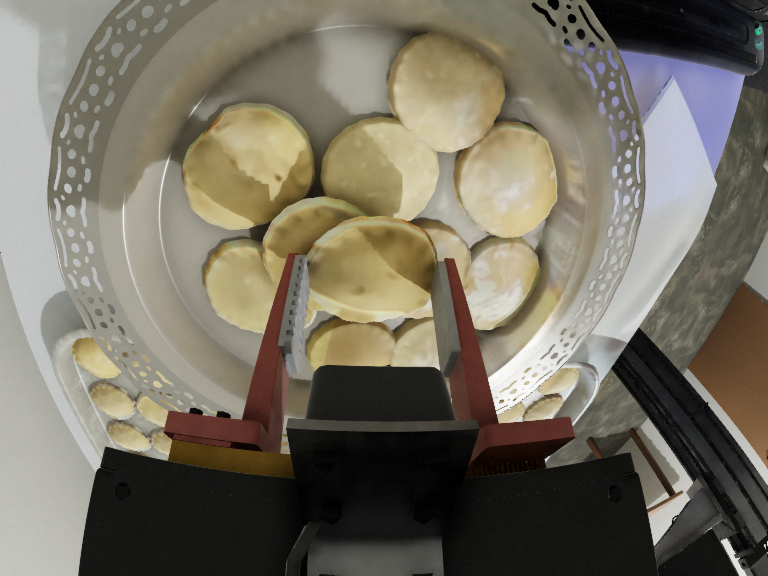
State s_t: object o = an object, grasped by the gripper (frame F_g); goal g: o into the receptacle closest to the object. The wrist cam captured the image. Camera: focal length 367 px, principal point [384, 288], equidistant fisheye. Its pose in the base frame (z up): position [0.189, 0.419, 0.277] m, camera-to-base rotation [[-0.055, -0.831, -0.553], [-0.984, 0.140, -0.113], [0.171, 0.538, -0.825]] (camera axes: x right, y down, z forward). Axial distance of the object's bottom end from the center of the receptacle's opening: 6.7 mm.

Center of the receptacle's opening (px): [366, 262]
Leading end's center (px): [369, 273]
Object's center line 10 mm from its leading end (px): [369, 287]
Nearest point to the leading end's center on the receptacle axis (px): [368, 270]
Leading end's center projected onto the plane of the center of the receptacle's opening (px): [367, 265]

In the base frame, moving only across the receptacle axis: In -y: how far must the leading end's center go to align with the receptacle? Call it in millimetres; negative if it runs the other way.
-0.3

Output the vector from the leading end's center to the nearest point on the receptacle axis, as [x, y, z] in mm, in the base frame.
[1.6, 0.3, 0.0]

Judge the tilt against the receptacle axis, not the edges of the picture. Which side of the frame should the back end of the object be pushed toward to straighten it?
Right

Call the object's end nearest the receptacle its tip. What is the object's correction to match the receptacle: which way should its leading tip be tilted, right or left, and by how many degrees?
Left, 8 degrees

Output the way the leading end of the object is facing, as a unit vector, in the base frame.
[0.01, -0.13, -0.99]

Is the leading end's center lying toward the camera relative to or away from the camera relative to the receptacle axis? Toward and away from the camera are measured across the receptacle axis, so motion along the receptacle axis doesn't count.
Away

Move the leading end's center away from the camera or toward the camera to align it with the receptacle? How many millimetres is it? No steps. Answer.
Toward, 1.6 mm
